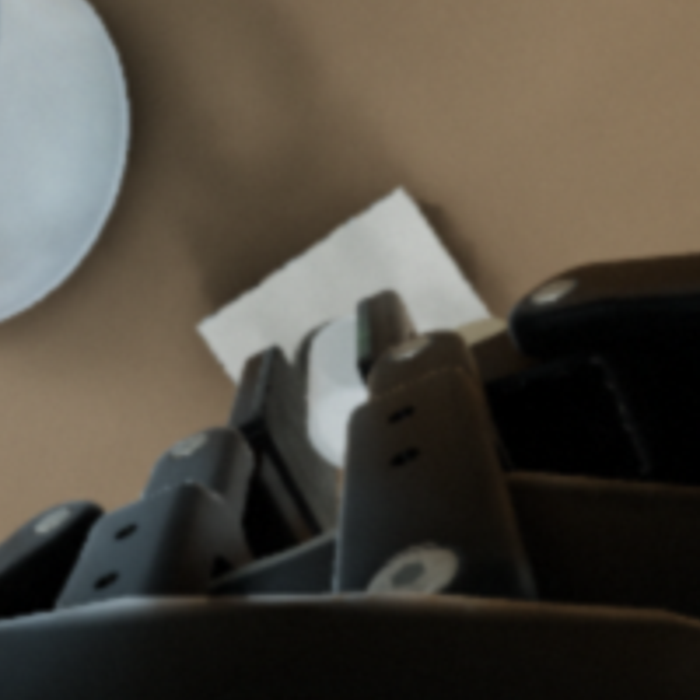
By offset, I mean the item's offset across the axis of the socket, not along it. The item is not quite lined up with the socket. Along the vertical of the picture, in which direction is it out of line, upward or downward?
Upward
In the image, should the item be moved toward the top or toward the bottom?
Bottom
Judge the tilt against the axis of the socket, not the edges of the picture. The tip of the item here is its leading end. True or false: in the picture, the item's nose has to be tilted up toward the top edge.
False
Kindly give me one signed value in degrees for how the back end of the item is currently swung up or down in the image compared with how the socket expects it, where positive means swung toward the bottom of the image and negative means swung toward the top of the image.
+14°
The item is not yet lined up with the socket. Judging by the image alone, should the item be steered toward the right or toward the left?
Toward the left
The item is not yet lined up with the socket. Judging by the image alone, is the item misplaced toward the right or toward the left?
Toward the right
